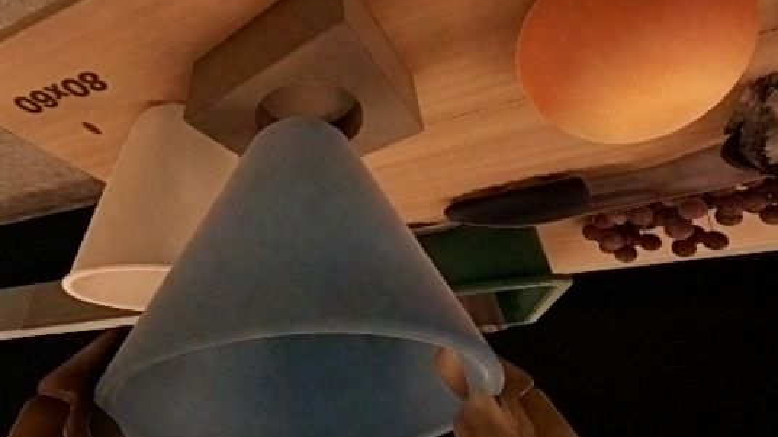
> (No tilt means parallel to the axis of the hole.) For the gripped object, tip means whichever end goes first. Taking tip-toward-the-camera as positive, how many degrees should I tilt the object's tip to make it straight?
18.0 degrees

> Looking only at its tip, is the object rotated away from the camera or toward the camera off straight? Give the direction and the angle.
Away from the camera, 18.0°

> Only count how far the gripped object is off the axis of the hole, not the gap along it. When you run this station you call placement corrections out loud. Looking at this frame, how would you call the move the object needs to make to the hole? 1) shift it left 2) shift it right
2

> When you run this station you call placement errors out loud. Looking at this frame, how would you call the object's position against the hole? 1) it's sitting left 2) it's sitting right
1

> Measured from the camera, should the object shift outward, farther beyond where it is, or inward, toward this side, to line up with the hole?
Outward

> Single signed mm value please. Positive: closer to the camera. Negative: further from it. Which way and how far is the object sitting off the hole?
11.5

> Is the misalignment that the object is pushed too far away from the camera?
No
